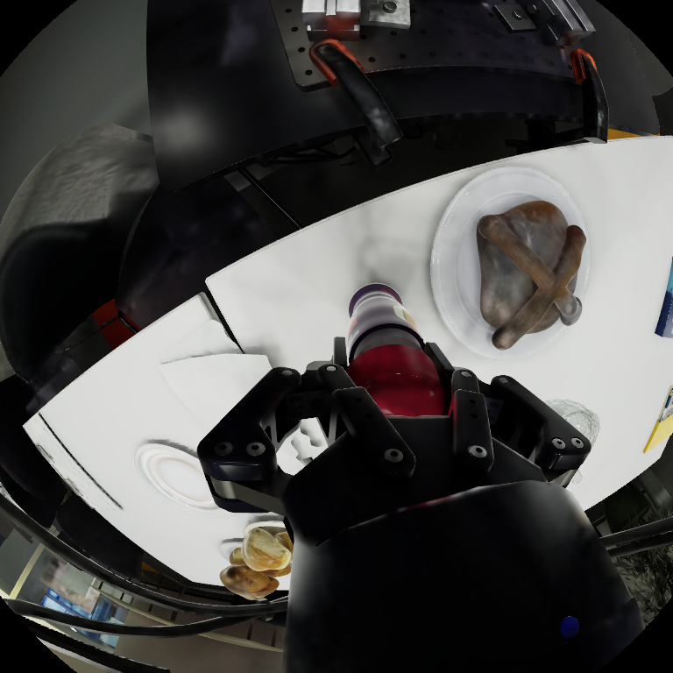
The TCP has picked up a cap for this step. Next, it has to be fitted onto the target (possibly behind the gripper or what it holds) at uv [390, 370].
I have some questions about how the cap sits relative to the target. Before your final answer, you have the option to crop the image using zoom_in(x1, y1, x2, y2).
zoom_in(310, 290, 470, 450)
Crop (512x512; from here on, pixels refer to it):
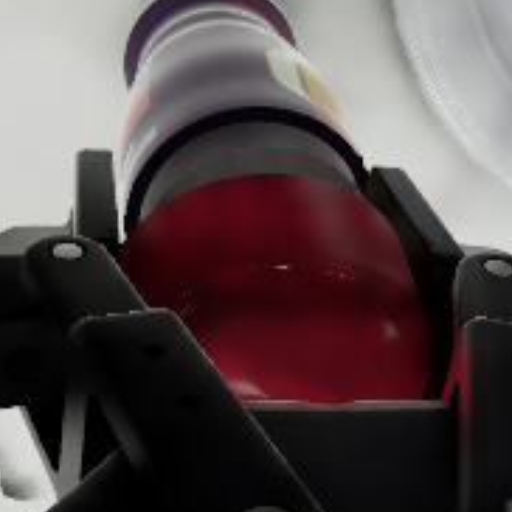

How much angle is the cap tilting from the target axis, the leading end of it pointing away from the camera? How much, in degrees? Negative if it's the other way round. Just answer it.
-8
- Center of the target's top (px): (259, 255)
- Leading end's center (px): (255, 300)
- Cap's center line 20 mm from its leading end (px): (271, 388)
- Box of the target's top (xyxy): [142, 148, 373, 350]
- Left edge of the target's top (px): (142, 281)
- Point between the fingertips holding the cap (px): (237, 197)
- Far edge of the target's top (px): (279, 348)
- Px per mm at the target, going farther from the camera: 4.8
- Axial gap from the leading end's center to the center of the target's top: 14.0 mm
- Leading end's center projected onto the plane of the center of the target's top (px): (246, 257)
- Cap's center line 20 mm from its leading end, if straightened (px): (270, 374)
